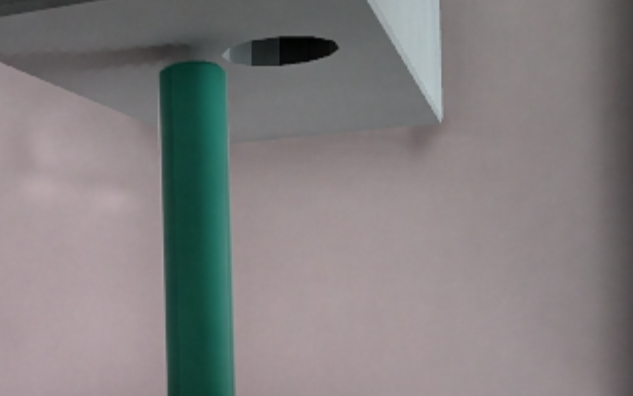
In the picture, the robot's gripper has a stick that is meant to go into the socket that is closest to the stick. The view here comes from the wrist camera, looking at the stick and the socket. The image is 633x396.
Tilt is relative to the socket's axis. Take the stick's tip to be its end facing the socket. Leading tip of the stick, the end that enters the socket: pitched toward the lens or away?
Away
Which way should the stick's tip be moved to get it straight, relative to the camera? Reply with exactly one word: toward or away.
toward
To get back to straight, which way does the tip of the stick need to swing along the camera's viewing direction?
Toward the camera
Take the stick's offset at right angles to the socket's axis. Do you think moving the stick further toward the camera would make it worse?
Yes
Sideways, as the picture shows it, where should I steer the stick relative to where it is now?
Further right
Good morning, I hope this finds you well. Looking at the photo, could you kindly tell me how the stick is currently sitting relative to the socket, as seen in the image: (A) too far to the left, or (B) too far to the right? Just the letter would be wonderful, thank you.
A
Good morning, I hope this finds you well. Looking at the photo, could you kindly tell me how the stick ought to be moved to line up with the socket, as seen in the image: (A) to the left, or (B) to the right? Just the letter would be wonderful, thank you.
B
